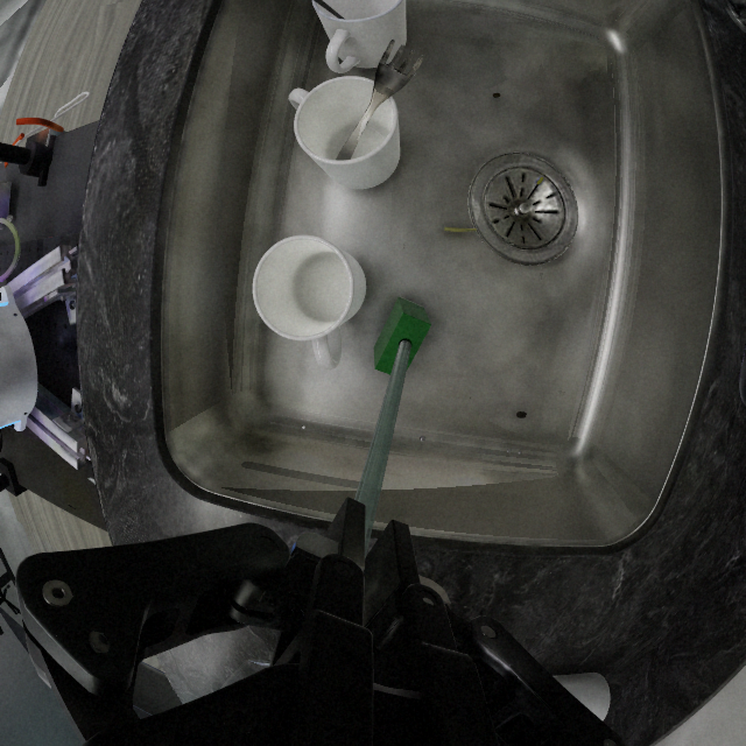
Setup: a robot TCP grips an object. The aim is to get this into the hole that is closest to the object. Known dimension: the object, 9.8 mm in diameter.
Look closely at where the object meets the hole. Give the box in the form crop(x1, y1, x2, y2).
crop(350, 270, 470, 390)
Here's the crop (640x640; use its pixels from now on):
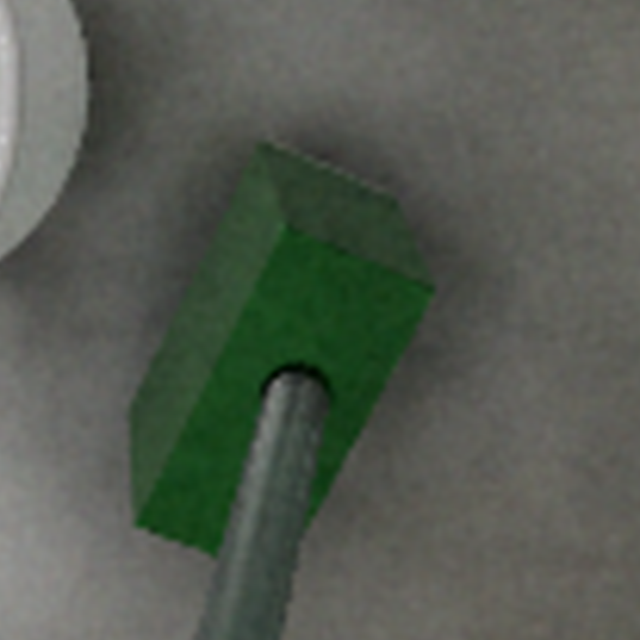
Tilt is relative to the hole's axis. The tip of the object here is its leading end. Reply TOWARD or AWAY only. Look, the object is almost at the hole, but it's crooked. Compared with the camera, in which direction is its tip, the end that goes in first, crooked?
AWAY
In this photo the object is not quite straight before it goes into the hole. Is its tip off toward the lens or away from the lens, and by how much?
Away from the lens, 5.1°
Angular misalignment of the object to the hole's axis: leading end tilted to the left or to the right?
Right
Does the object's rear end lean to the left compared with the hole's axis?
Yes
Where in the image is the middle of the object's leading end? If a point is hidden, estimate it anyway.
(295, 404)
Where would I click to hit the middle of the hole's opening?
(296, 396)
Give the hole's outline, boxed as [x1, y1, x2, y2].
[259, 362, 332, 429]
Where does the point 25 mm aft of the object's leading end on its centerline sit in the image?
(279, 470)
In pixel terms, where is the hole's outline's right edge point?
(332, 387)
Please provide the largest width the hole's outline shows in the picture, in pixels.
74
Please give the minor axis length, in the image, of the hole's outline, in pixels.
66
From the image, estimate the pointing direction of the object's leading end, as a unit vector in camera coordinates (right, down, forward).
[0.17, -0.44, 0.88]
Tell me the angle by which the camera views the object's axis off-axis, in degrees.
22.5
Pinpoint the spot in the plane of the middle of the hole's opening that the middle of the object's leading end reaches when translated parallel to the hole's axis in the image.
(293, 396)
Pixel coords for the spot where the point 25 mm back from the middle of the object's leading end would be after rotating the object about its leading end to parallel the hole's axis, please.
(312, 478)
